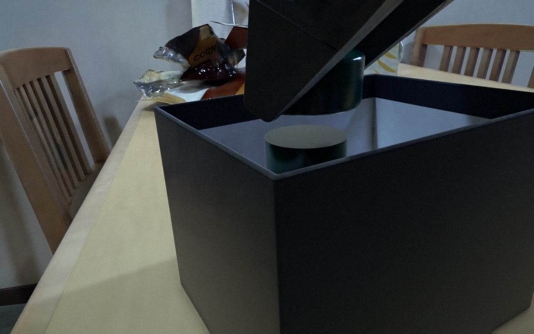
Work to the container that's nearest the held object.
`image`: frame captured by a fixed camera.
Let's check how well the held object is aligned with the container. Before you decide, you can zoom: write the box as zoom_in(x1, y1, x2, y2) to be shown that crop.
zoom_in(220, 50, 390, 220)
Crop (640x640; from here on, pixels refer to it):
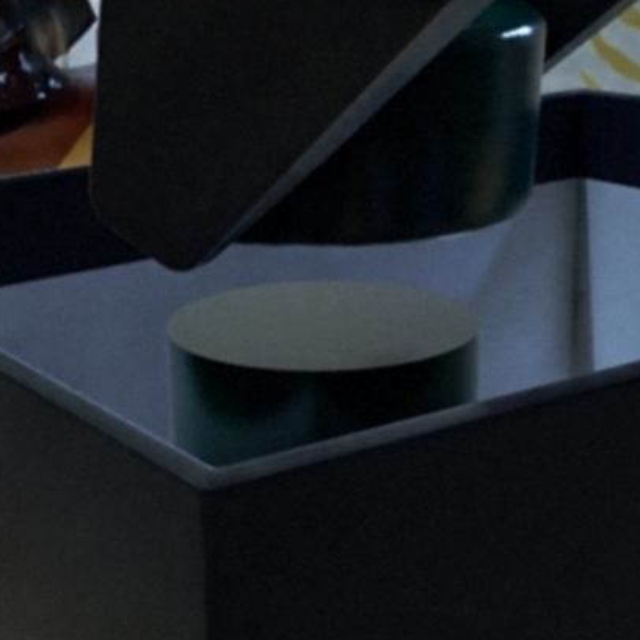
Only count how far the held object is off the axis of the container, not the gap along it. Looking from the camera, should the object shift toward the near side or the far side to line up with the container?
Far side
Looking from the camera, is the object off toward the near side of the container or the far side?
Near side
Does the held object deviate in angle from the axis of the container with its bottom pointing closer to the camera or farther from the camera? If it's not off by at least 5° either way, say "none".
none
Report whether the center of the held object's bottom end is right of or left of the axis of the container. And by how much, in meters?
Left, 0.001 m
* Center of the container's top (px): (322, 321)
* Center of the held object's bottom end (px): (315, 201)
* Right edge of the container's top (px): (482, 318)
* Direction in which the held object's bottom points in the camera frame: [0.02, 0.94, 0.35]
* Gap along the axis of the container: 0.013 m
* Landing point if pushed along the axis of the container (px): (316, 331)
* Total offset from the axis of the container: 0.004 m
